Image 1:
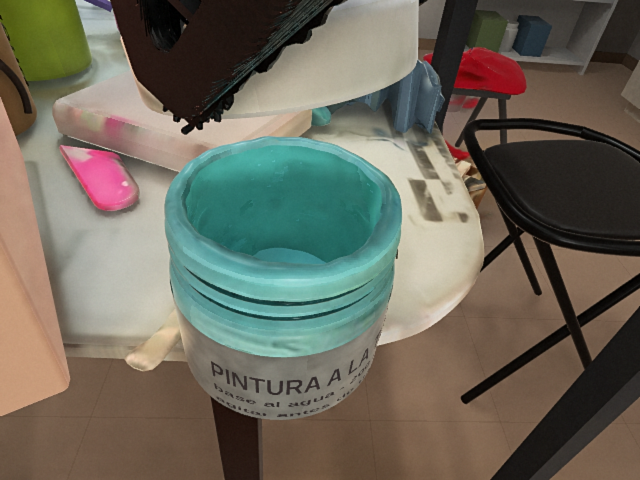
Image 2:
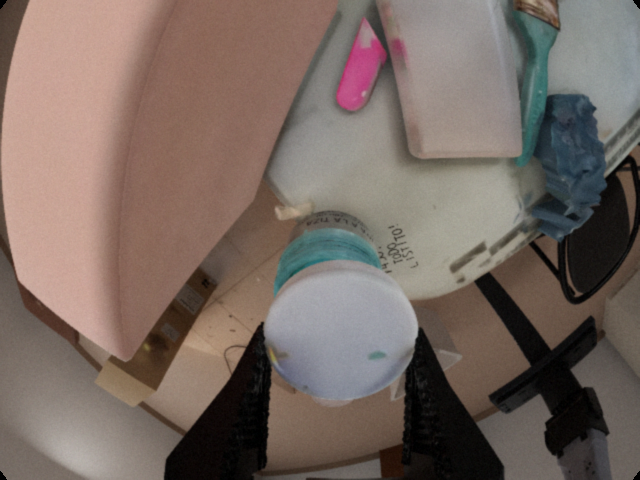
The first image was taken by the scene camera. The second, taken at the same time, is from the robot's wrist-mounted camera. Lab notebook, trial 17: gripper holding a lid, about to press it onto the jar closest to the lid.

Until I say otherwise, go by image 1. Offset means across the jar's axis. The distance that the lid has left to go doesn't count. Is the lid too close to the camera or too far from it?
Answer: Too far
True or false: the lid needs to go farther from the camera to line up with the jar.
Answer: False
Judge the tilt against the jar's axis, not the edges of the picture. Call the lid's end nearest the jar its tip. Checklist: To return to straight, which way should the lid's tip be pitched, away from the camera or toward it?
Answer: The tip should be pitched 8° away from the camera.
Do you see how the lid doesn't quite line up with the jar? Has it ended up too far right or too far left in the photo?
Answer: It's ended up too far left.
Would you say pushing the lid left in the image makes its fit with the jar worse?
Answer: Yes
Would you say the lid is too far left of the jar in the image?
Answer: Yes
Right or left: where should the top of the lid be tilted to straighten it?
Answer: right
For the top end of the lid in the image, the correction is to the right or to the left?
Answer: right
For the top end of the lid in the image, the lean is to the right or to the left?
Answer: left
